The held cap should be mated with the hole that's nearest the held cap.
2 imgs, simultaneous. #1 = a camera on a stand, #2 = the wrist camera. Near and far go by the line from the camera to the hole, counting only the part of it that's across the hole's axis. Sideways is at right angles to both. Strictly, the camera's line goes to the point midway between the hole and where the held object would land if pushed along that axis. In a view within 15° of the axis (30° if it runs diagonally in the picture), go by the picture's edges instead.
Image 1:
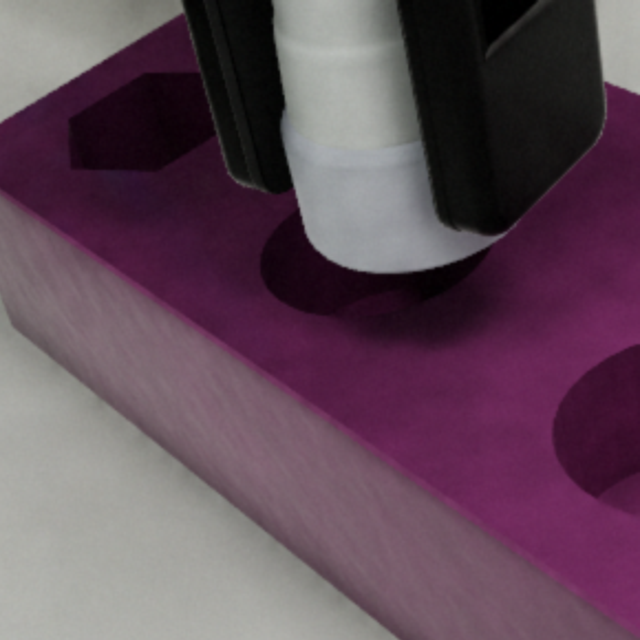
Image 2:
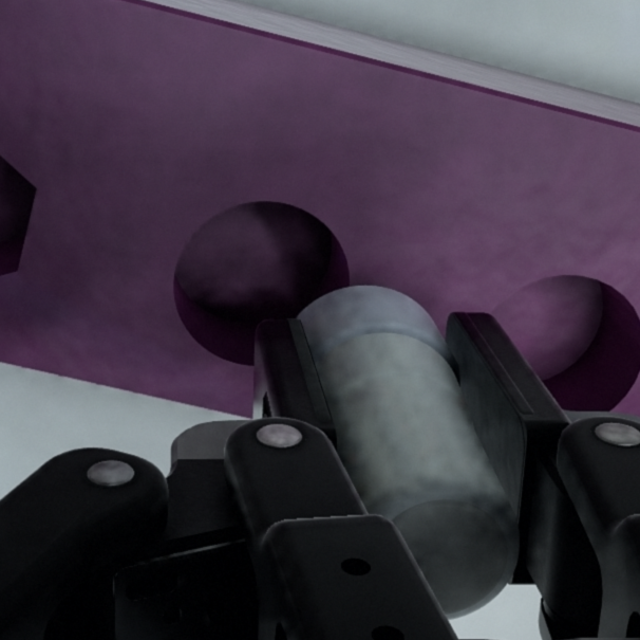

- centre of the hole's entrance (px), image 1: [375, 242]
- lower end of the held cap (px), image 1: [418, 204]
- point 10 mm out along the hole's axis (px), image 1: [361, 175]
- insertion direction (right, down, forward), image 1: [0.33, 0.70, 0.63]
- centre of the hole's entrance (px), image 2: [261, 285]
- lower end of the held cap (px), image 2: [359, 360]
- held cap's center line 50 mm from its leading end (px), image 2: [436, 551]
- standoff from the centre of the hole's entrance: 13.9 mm
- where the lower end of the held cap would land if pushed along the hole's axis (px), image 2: [344, 324]
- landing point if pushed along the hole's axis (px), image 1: [436, 302]
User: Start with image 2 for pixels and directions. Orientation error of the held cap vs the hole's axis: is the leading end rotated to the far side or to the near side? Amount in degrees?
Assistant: 0°
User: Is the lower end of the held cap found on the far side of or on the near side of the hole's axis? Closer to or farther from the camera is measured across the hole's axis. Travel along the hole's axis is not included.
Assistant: far side
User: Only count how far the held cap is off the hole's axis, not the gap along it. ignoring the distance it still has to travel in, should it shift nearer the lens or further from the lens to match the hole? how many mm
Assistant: nearer the lens, 11.3 mm
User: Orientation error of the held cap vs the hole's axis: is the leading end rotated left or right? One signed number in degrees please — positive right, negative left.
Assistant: 1
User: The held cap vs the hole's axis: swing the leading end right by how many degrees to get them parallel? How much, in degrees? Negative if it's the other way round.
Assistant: -1
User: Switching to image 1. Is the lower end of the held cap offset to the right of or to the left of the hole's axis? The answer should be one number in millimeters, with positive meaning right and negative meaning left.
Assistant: 5.6
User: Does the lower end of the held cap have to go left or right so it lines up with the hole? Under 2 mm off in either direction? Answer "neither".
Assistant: left
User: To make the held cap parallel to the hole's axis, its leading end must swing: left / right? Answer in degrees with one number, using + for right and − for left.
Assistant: -1
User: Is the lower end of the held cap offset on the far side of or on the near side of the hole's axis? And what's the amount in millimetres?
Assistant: near side, 14.4 mm
